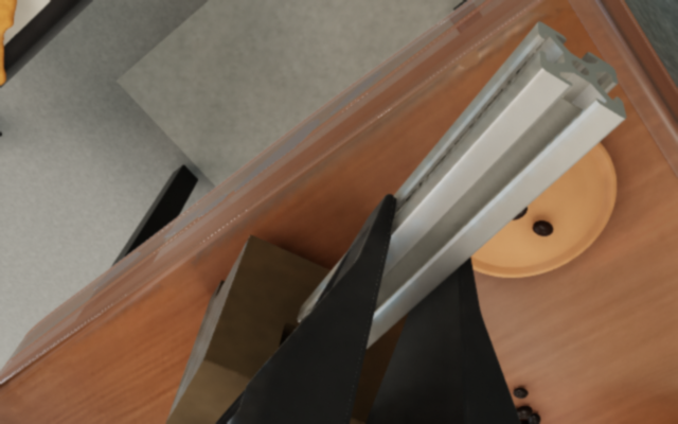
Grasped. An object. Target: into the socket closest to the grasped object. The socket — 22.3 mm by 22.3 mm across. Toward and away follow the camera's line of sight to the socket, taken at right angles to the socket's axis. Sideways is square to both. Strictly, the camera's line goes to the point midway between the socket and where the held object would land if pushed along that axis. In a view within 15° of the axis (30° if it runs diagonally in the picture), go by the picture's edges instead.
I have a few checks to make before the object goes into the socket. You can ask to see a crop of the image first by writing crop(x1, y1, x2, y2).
crop(160, 164, 420, 424)
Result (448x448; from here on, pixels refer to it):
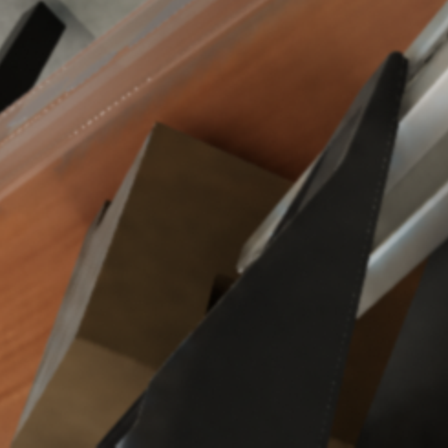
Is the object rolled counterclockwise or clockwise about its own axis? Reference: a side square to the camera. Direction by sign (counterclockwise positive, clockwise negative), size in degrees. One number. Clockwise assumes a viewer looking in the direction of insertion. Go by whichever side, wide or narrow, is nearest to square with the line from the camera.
24
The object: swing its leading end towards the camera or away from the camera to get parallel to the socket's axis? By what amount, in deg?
Towards, 6°
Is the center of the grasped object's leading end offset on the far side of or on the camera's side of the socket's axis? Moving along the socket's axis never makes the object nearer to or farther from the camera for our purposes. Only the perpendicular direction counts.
Far side
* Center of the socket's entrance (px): (252, 330)
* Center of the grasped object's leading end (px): (275, 302)
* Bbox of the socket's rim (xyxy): [195, 271, 305, 393]
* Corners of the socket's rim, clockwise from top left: (216, 271), (305, 309), (291, 393), (195, 354)
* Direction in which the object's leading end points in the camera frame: [-0.43, 0.58, 0.69]
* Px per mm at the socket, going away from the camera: 3.6
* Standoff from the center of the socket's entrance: 8.3 mm
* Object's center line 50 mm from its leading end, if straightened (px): (391, 156)
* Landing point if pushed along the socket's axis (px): (259, 322)
